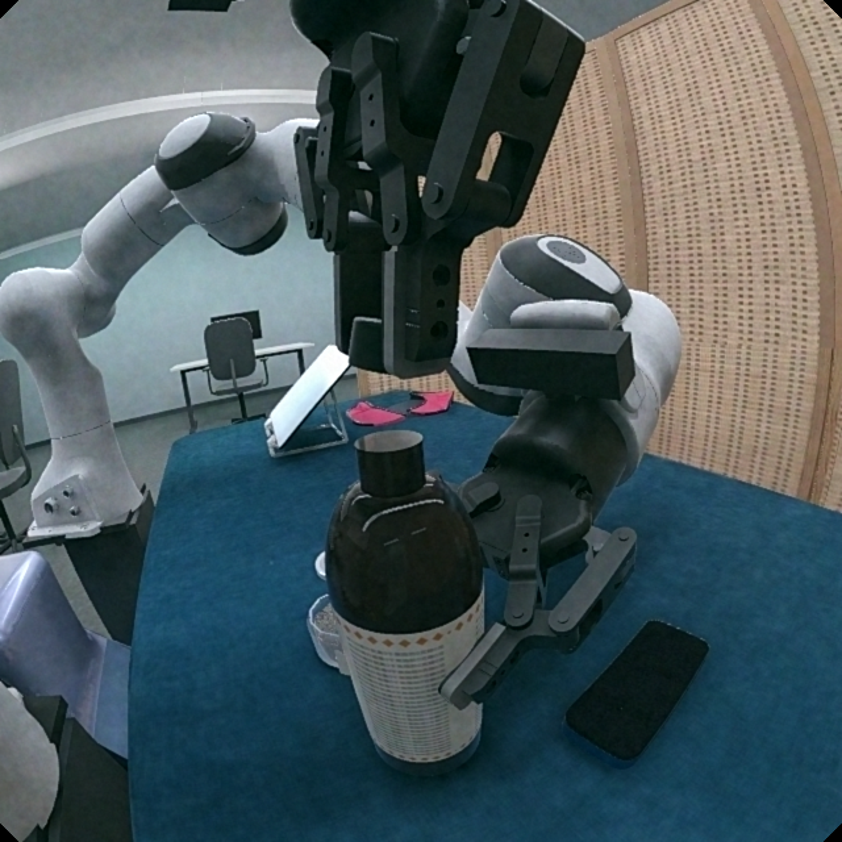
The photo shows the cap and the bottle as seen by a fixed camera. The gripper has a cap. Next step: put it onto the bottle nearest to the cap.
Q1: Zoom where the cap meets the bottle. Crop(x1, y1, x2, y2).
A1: crop(330, 340, 470, 480)
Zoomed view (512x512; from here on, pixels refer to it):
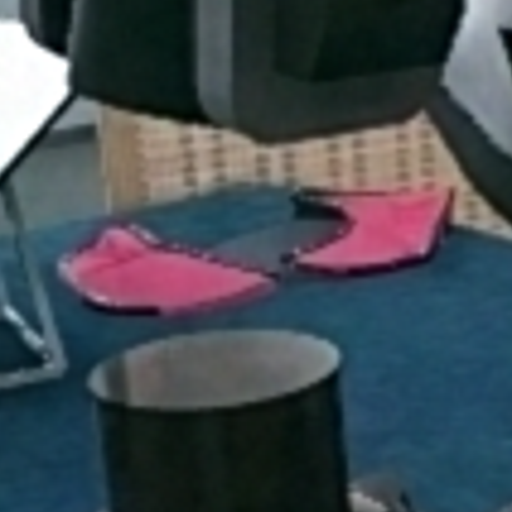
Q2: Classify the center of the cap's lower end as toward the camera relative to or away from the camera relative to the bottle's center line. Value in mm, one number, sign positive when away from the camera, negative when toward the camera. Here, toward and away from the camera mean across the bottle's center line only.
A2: 4
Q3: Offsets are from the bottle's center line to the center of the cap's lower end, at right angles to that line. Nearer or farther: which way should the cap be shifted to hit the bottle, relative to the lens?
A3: Nearer
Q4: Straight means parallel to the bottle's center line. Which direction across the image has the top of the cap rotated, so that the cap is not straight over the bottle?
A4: Right
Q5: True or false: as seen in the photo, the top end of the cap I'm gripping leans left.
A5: False
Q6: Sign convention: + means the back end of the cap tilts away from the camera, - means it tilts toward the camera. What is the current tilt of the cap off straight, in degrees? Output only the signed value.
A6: -2
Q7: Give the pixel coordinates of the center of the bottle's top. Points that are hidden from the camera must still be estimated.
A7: (213, 365)
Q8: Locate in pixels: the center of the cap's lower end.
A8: (210, 103)
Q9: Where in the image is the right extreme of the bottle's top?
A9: (339, 351)
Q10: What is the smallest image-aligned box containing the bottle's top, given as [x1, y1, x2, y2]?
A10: [89, 328, 338, 409]
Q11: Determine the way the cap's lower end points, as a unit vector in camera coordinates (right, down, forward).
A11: [-0.17, 0.95, 0.27]
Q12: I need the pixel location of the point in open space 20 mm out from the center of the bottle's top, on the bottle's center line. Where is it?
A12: (190, 161)
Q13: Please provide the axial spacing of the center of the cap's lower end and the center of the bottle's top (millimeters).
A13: 25 mm
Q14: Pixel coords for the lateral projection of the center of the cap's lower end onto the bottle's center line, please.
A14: (185, 111)
